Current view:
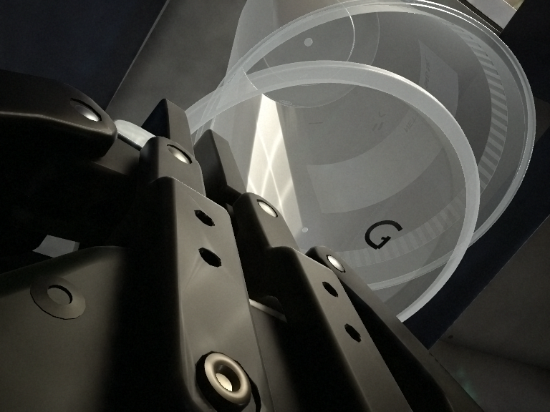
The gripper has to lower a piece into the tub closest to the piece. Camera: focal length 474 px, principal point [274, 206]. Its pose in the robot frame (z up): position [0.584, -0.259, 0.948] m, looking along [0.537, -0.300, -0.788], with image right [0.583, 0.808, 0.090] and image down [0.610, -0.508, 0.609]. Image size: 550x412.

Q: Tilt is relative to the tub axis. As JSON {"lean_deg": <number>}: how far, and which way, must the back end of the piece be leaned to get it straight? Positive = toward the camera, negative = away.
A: {"lean_deg": -2.9}
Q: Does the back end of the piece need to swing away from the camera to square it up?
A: Yes
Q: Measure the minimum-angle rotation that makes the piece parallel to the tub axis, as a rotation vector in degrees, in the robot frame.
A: [5, 1, 0]
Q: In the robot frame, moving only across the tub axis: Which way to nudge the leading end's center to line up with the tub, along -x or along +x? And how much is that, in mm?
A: 2.9 mm +x
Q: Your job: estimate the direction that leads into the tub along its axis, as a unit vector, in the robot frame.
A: [0.00, 0.00, -1.00]
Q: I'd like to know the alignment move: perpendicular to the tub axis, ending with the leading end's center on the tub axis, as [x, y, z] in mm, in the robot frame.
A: [2.9, 24.7, 0.0]
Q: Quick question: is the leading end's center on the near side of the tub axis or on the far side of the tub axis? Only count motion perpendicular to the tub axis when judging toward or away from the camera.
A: far side
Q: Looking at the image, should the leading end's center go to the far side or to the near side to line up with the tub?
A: near side
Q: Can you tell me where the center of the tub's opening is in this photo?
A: [363, 177]
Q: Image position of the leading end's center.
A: [304, 229]
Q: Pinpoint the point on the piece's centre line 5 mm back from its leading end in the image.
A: [307, 237]
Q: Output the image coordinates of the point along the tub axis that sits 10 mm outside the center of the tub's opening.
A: [371, 194]
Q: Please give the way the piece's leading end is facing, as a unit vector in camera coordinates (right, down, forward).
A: [-0.15, -0.54, 0.83]
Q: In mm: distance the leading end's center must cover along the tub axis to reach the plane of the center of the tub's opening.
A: 11.4 mm
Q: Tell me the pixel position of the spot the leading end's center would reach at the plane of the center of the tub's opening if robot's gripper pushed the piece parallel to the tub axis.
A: [300, 208]
